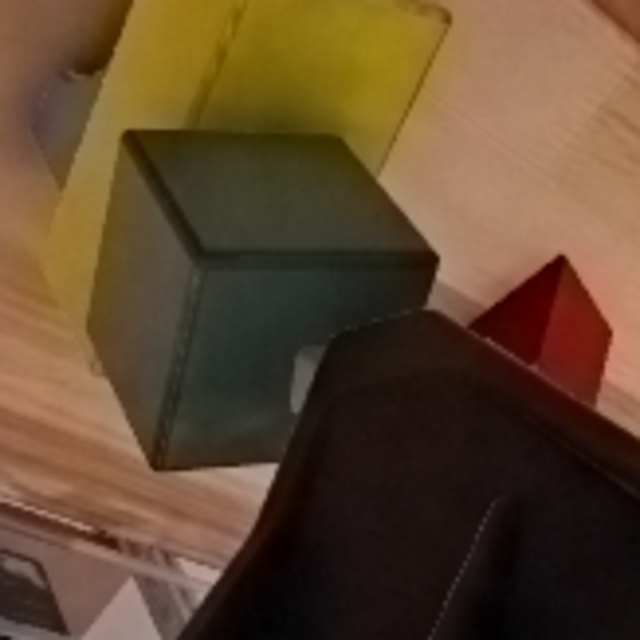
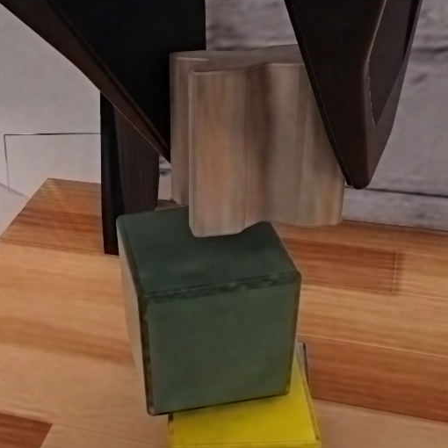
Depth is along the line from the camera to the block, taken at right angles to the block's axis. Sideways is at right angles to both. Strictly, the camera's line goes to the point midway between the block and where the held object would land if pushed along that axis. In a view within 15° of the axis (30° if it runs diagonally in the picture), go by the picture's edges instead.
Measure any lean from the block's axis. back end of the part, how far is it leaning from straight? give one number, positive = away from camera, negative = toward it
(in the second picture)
+13°
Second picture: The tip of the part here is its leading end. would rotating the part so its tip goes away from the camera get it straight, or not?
yes
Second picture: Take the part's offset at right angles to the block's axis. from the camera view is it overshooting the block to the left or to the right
to the right
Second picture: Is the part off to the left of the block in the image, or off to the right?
It's off to the right.
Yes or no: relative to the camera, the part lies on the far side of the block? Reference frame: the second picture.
No
